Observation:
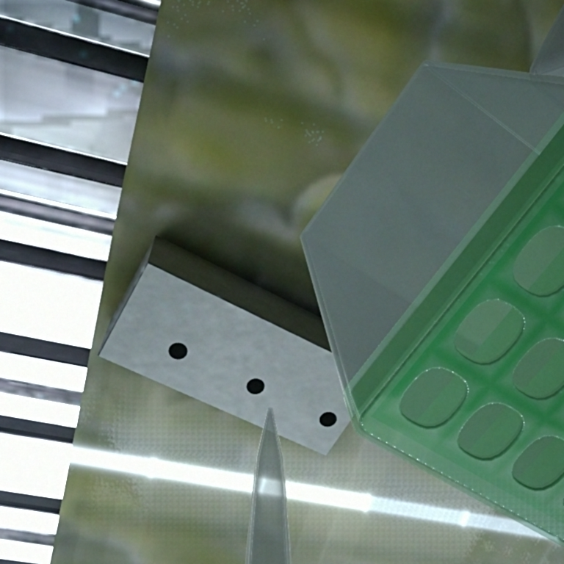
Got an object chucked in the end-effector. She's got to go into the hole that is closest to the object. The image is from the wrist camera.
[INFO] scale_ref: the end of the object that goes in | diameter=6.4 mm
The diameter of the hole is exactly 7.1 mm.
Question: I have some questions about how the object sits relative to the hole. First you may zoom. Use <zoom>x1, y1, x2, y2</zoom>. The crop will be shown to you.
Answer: <zoom>200, 320, 340, 460</zoom>
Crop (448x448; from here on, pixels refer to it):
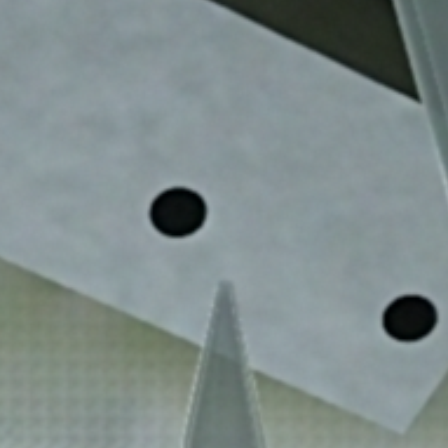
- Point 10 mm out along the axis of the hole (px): (182, 257)
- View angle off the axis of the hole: 31°
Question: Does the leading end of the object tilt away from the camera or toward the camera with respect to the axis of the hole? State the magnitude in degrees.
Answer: Away, 9°
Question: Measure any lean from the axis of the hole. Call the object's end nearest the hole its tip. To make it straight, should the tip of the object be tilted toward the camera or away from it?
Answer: The tip should be tilted 9° toward the camera.
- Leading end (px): (225, 288)
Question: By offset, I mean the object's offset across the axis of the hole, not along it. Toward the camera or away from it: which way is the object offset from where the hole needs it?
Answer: Toward
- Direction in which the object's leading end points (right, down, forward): [-0.01, -0.24, 0.97]
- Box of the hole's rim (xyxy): [148, 186, 207, 238]
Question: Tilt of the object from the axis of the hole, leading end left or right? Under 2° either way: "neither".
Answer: Right
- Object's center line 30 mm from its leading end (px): (223, 425)
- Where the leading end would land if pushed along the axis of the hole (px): (210, 167)
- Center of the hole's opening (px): (178, 212)
